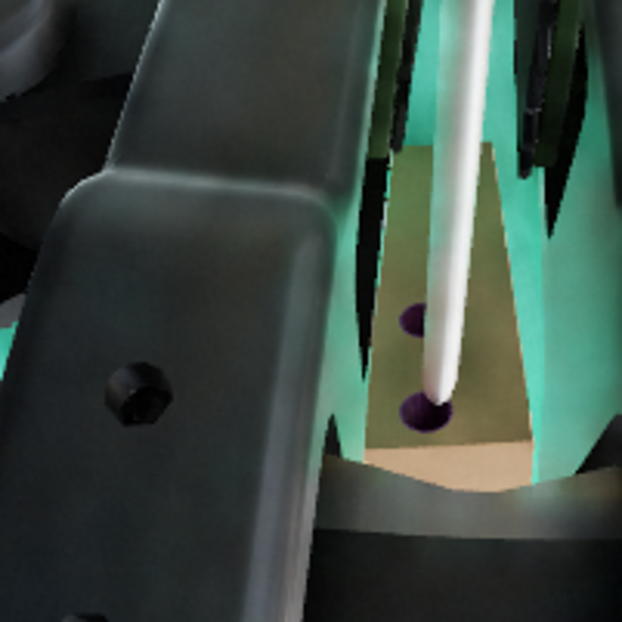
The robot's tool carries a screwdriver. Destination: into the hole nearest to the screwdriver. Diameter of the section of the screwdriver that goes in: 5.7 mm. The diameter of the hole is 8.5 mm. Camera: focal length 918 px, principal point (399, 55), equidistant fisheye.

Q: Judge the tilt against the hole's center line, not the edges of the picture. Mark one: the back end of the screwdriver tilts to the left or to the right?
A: right
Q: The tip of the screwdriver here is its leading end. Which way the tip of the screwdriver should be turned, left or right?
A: It should be turned to the right.
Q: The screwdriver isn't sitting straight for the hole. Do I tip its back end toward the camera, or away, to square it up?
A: Away
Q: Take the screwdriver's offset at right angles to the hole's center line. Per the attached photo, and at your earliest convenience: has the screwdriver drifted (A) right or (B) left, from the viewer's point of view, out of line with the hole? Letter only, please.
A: A
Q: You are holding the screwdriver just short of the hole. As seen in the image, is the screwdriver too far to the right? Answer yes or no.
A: Yes
